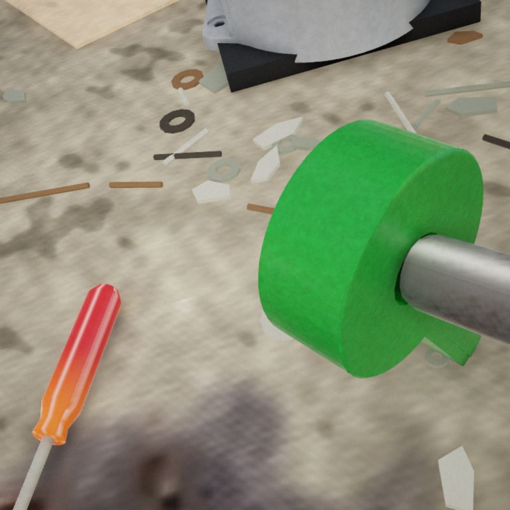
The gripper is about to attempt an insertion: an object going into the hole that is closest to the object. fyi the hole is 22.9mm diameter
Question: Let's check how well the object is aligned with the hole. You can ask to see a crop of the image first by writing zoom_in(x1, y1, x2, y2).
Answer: zoom_in(330, 170, 510, 350)
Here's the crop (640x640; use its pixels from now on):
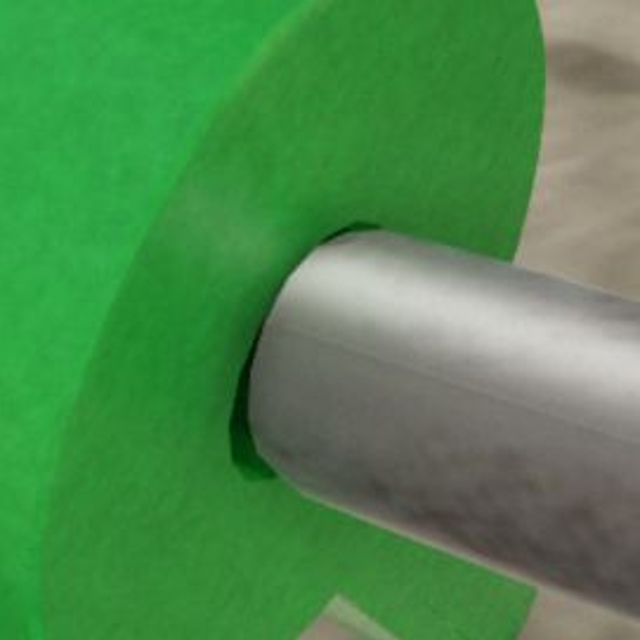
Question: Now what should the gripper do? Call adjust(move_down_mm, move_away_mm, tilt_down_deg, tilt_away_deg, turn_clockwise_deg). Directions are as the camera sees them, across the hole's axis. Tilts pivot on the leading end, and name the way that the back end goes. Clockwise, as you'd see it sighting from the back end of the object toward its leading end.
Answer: adjust(0.3, 4.4, 6, 7, 0)
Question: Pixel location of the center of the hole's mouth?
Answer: (313, 353)
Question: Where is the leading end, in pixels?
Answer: (324, 354)
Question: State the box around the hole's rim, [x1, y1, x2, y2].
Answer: [229, 220, 392, 481]
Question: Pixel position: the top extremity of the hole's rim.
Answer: (378, 223)
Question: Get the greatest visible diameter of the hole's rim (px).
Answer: 284 px
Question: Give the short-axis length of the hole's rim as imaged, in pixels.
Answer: 113 px
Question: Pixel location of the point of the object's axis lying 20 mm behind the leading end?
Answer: (558, 433)
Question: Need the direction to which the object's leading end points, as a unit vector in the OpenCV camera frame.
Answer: [-0.67, -0.27, 0.69]
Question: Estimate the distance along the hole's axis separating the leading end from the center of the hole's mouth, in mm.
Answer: 2.7 mm
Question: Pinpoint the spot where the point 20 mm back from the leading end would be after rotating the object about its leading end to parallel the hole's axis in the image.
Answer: (557, 464)
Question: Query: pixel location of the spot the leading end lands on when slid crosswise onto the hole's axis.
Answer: (342, 367)
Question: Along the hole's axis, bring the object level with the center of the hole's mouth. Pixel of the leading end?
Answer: (295, 341)
